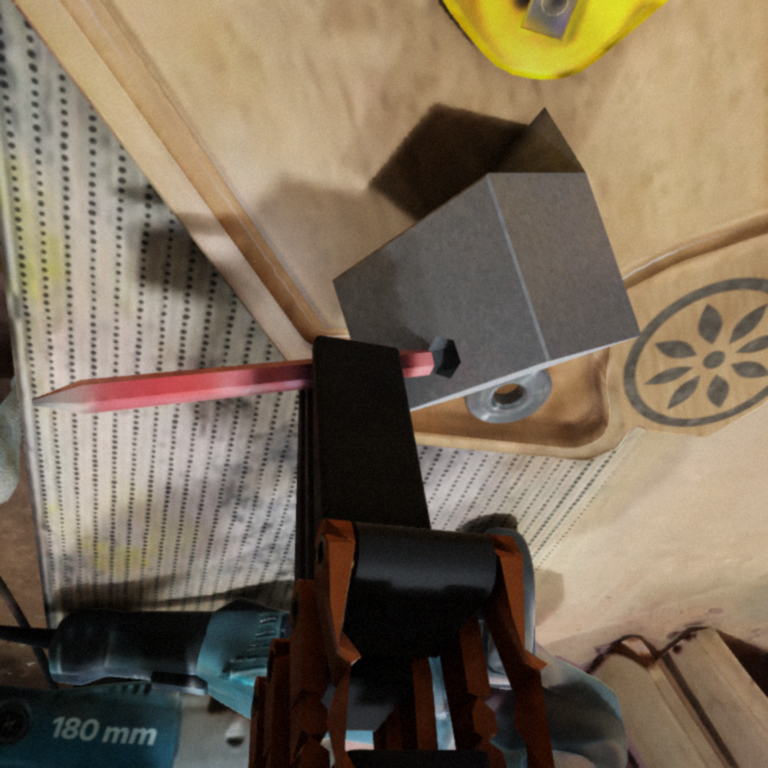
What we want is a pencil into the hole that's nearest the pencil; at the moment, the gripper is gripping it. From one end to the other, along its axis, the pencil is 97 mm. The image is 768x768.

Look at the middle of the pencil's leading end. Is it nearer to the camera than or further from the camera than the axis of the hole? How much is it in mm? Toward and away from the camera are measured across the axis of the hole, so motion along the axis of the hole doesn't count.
further, 5 mm

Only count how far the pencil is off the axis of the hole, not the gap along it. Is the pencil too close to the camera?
No.

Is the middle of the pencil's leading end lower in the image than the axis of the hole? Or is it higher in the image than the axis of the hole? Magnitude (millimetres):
0 mm

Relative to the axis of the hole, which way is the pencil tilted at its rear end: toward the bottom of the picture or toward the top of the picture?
up

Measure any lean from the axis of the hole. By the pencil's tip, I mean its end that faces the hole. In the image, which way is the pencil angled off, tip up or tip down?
Tip down

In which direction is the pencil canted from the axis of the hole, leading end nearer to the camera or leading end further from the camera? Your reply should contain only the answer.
nearer

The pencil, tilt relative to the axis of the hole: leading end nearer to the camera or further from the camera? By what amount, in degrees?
nearer, 10 deg

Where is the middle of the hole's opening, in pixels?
[443, 357]

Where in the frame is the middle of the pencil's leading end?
[426, 361]

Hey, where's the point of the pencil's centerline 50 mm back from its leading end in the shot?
[251, 379]

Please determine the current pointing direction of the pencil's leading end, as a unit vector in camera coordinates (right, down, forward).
[0.88, -0.10, 0.47]

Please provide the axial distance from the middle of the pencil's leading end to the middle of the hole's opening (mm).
2 mm

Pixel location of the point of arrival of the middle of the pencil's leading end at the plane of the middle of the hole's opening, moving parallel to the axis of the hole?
[432, 360]

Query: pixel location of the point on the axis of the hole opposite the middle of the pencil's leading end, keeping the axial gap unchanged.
[437, 358]

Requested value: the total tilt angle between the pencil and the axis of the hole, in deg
12 deg
